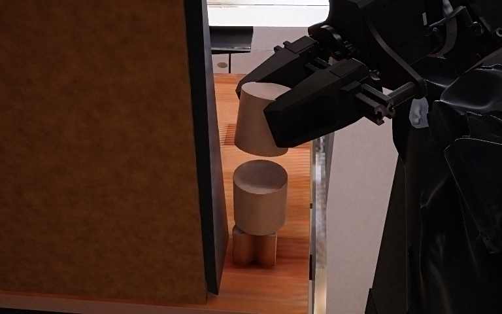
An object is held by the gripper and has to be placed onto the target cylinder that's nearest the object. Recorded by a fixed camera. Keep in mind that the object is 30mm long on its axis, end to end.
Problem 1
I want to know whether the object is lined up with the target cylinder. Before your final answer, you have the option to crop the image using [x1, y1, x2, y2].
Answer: [190, 70, 360, 240]
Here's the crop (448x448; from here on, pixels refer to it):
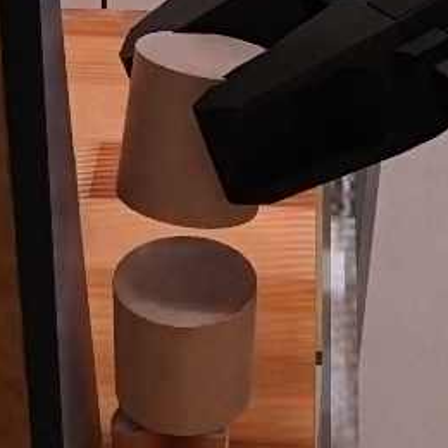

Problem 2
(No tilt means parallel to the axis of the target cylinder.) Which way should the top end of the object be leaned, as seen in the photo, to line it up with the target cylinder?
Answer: Left

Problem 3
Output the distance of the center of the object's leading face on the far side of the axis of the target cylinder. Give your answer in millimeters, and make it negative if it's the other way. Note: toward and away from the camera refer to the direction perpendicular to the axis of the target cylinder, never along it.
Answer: 6

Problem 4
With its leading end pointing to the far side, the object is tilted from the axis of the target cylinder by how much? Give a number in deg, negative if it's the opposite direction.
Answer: -13

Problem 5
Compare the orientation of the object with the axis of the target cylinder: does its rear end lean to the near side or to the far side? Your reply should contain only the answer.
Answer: far side

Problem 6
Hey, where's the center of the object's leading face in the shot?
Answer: (186,198)

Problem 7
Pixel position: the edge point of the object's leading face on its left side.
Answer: (115,188)

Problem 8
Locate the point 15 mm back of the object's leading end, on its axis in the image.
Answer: (198,127)

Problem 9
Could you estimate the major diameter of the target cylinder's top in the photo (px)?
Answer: 146

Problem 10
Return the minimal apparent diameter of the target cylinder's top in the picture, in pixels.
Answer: 91

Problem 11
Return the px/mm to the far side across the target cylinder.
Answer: 3.1

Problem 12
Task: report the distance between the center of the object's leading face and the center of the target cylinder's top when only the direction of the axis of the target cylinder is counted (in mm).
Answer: 16

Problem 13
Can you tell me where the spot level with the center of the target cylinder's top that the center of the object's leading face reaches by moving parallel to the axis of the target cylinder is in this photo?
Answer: (185,261)

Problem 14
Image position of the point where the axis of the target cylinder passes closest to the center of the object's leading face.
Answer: (186,215)
